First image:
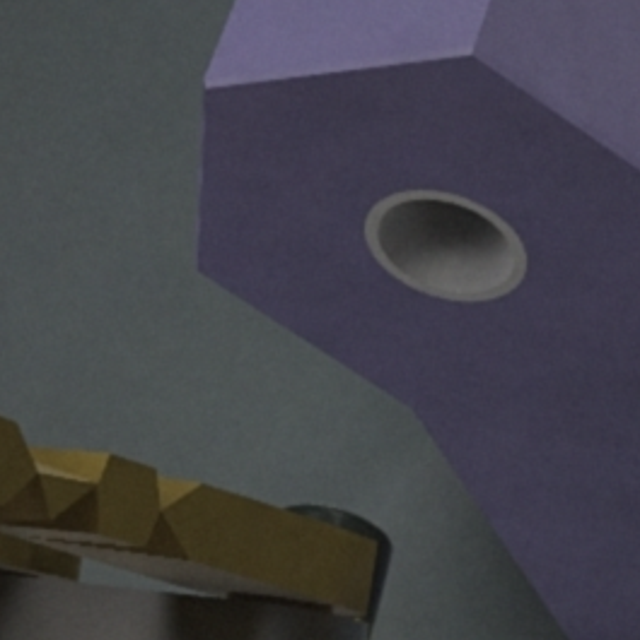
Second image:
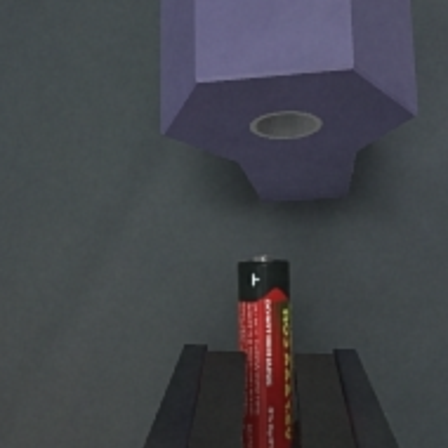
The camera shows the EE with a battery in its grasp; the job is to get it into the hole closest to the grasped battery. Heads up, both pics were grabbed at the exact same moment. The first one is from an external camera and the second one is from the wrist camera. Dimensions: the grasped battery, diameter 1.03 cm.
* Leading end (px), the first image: (334, 520)
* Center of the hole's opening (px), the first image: (445, 246)
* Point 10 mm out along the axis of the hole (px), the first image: (413, 340)
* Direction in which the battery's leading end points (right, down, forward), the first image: [0.21, -0.88, 0.43]
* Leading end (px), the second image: (263, 255)
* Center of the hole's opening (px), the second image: (285, 126)
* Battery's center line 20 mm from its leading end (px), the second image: (265, 358)
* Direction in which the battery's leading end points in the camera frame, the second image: [-0.02, -1.00, -0.02]
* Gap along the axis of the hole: 0.024 m
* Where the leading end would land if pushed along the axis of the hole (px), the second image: (259, 138)
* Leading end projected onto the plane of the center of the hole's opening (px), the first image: (412, 296)
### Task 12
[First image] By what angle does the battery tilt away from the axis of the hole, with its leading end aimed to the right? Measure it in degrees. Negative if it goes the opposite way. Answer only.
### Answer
-4
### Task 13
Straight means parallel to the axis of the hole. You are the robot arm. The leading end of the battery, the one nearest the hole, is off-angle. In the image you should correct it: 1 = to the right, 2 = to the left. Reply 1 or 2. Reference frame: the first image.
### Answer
1
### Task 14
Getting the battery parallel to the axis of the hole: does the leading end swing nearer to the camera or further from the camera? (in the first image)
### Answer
Further
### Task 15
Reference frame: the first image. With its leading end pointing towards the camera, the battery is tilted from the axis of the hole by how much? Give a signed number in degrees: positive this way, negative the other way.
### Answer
9
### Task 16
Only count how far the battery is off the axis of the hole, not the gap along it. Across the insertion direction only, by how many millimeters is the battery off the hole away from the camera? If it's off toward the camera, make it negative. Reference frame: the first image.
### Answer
+8 mm
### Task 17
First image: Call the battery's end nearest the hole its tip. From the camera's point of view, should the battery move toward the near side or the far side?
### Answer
Toward the near side.
